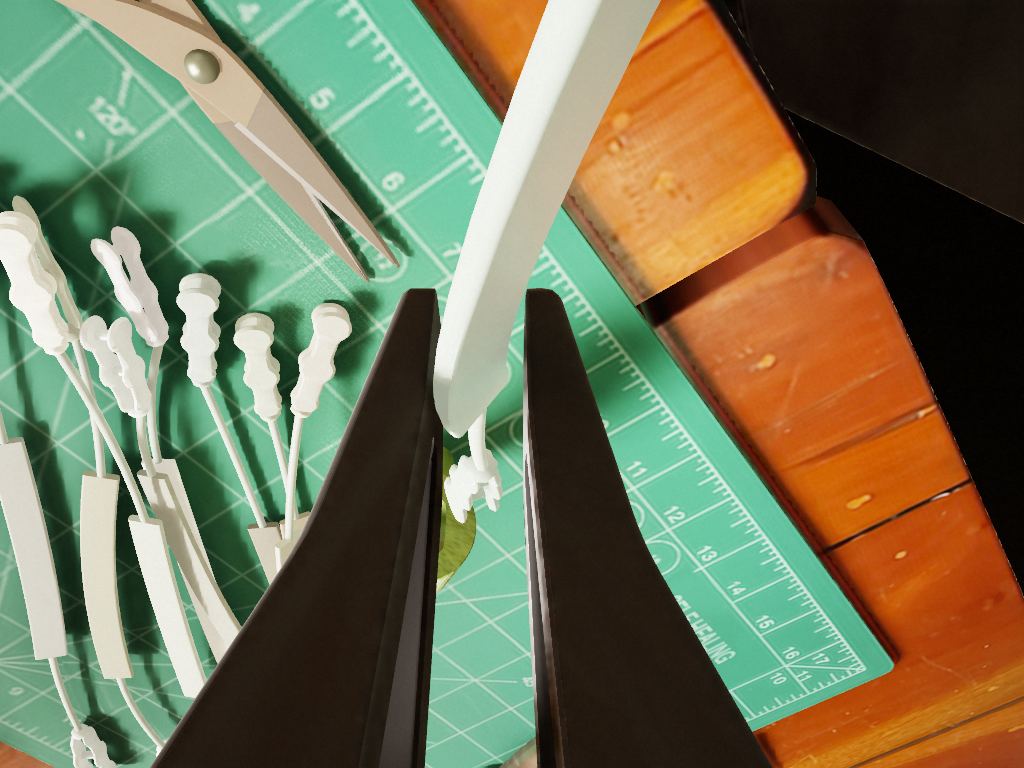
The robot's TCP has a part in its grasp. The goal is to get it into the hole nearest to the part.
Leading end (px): (470, 497)
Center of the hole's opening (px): (418, 524)
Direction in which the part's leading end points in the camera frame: [-0.15, 0.32, 0.94]
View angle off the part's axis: 13°
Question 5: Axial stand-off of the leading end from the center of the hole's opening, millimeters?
Hard to tell from nearly end-on: roughly 11 to 35 mm. A look from the side would help.
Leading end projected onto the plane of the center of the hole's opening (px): (456, 520)
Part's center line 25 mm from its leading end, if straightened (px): (487, 469)
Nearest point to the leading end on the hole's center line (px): (428, 501)
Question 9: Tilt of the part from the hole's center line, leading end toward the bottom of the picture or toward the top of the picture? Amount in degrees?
Up, 1°
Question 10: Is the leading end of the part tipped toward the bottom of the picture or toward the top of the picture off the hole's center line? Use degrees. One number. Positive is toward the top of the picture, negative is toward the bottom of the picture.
1
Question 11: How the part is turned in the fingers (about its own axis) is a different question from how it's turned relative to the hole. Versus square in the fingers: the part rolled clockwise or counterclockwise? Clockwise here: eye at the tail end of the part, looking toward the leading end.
Counterclockwise
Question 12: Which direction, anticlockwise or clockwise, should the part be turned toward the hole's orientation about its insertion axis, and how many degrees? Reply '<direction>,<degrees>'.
clockwise,23
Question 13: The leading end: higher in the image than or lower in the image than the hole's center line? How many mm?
Higher, 1.3 mm
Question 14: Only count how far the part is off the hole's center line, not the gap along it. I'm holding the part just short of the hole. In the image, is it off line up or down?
up
